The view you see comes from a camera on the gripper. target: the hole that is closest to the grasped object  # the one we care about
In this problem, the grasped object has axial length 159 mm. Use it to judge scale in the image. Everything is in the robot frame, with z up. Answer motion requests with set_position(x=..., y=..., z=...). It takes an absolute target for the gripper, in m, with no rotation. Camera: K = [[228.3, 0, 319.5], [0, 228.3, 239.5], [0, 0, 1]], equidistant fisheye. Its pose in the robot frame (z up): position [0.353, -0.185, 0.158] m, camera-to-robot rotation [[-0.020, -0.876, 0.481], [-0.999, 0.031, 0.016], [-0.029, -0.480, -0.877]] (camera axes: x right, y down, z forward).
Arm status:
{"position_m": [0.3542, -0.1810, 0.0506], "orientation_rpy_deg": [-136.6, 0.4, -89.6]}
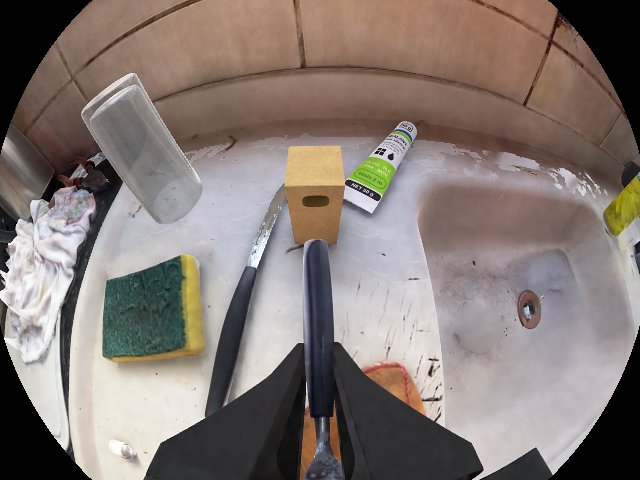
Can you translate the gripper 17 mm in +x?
set_position(x=0.3712, y=-0.1810, z=0.0506)
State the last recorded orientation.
[-136.6, 0.4, -89.6]
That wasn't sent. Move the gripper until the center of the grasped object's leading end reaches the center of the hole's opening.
set_position(x=0.3792, y=-0.1813, z=0.0525)
